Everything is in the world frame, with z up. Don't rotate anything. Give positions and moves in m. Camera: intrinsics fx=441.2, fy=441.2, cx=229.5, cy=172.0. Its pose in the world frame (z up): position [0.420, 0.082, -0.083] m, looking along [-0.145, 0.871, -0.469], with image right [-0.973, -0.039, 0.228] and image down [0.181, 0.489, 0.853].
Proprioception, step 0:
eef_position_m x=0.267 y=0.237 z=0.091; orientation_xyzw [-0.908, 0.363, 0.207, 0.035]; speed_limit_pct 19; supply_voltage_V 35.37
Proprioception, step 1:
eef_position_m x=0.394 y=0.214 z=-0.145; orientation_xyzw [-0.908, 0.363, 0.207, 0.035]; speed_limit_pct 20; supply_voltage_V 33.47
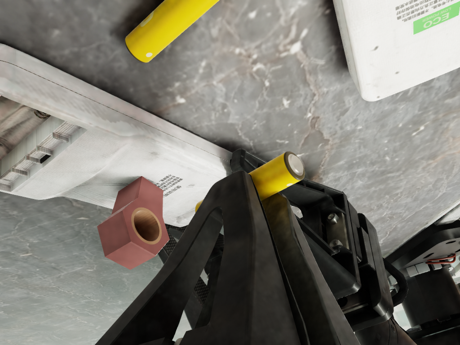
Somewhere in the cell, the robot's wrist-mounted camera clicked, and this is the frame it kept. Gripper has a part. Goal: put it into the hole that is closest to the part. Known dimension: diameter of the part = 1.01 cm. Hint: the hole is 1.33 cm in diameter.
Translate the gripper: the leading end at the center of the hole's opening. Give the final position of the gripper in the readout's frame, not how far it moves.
x=0.415 y=0.228 z=-0.151

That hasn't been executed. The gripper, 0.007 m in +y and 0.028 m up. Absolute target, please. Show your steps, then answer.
Now at x=0.394 y=0.214 z=-0.145
Move by x=0.000 y=0.007 z=0.028
x: 0.394 + 0.000 = 0.394
y: 0.214 + 0.007 = 0.221
z: -0.145 + 0.028 = -0.117
So: x=0.394 y=0.221 z=-0.117

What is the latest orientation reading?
[-0.908, 0.363, 0.207, 0.035]
